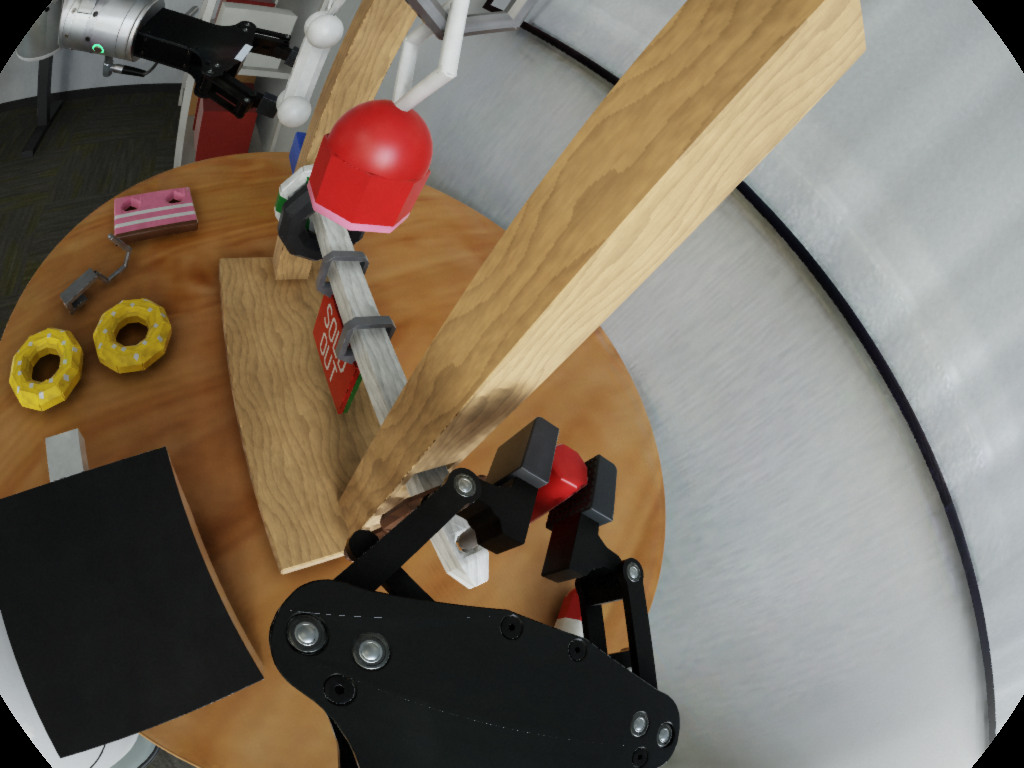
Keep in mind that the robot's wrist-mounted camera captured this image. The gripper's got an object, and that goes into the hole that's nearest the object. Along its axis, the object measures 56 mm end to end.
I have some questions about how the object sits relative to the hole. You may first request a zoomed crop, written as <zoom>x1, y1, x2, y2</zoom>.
<zoom>410, 500, 510, 600</zoom>
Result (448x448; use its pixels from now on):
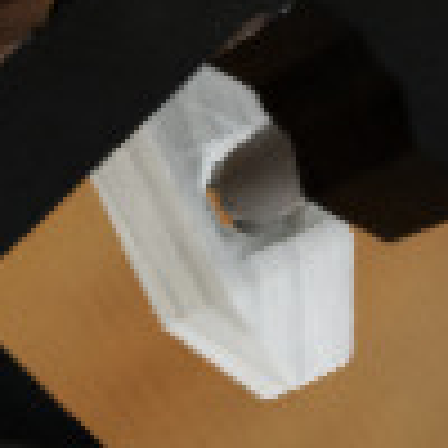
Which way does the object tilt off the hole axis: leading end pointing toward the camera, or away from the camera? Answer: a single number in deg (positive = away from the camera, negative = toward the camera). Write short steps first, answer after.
If it were straight, the object would be seen about 30° from end-on
It's seen about 38° from end-on
Its tail end leans 38 - 30 = 8° away from the camera, so its leading end points toward the camera
So: -8
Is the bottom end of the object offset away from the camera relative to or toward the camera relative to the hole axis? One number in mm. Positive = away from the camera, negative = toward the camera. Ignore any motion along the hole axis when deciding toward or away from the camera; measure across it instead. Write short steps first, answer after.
Leading end at (230, 202), hole at (254, 188)
Gap along the axis ≈ 3.5 mm
Pushed straight in, it lands at (210, 213)
Its miss has a component of 50.5 px toward the camera
Scale that way ≈ 10.85 px/mm
Offset = 50.5 / 10.85 = 4.7 mm
So: -4.7
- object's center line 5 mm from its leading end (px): (263, 179)
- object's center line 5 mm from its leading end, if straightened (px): (258, 185)
